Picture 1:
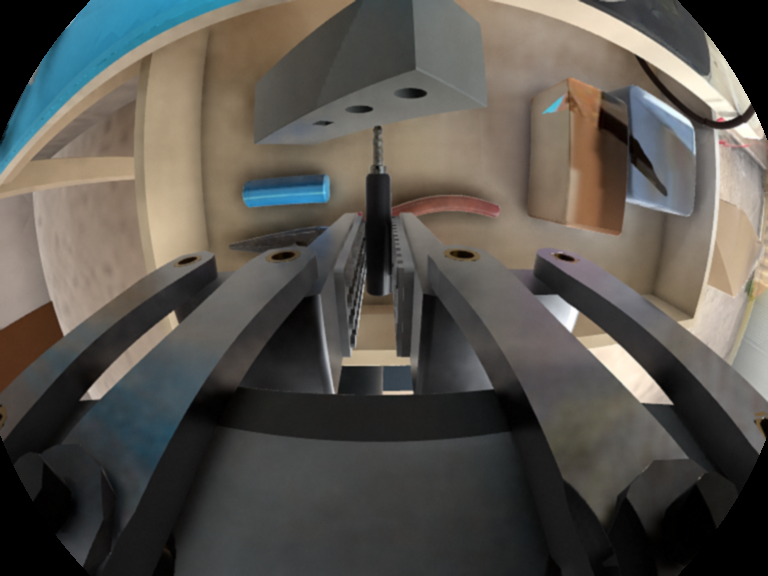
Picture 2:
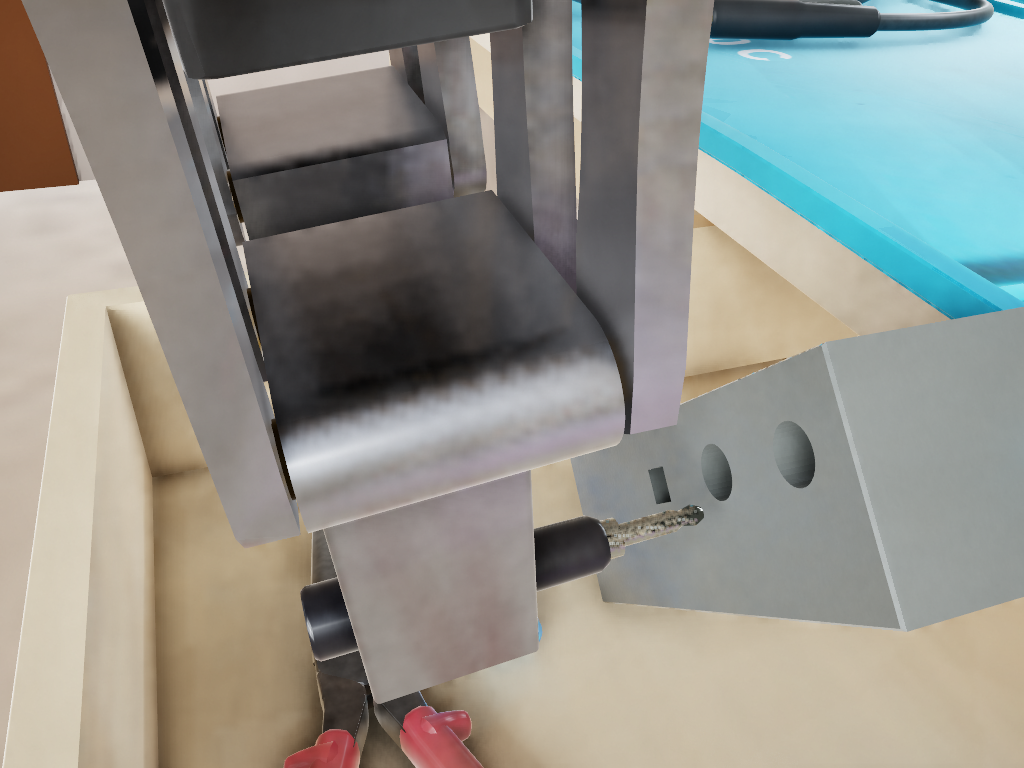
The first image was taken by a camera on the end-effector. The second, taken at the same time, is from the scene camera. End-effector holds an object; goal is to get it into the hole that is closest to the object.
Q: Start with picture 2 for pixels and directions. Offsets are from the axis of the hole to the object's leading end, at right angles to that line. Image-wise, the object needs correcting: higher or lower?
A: Higher

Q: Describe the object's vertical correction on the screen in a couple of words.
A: Move it up

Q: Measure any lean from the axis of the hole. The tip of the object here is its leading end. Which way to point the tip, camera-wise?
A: Away from the camera.

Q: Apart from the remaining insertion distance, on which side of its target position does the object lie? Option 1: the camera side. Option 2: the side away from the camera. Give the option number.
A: 1

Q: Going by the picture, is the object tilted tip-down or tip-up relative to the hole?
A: tip-up

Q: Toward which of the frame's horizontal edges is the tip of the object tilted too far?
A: Toward the top edge

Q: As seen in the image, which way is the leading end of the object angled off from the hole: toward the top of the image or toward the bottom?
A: top
